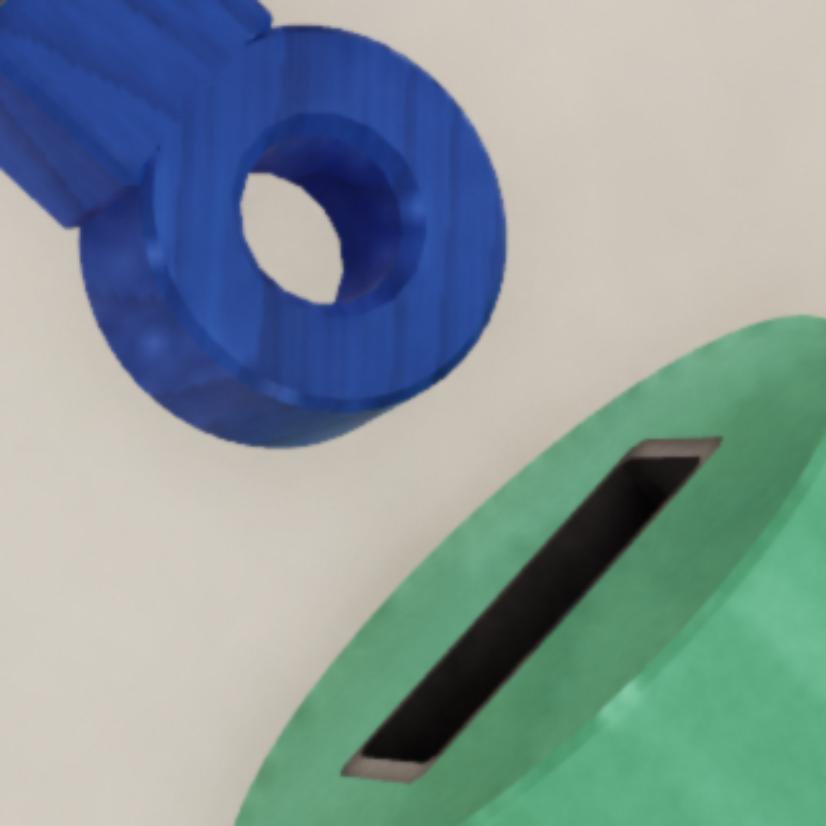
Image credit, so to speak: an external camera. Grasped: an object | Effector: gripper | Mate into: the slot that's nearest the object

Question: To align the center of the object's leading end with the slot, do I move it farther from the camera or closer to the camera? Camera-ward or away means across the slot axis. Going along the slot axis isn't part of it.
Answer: Closer
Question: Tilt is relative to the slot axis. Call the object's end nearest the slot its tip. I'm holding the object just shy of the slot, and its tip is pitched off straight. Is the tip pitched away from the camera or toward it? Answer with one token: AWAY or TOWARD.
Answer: TOWARD
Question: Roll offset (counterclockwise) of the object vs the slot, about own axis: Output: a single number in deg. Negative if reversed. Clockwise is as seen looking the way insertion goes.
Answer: 12
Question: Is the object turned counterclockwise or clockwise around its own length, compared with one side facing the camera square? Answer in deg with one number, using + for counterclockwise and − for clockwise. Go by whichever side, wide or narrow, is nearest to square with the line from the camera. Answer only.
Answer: 27
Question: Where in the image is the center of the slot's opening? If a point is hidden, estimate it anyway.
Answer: (529, 607)
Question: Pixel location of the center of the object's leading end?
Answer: (435, 371)
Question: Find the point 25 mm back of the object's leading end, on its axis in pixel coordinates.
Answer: (108, 65)
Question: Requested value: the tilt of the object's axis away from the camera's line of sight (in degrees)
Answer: 81°
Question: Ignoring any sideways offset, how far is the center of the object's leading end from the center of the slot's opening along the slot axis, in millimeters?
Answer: 9.9 mm
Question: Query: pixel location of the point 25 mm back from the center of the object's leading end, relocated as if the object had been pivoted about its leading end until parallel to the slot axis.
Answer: (128, 52)
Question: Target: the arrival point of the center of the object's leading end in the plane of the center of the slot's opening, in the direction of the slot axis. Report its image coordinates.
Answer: (555, 495)
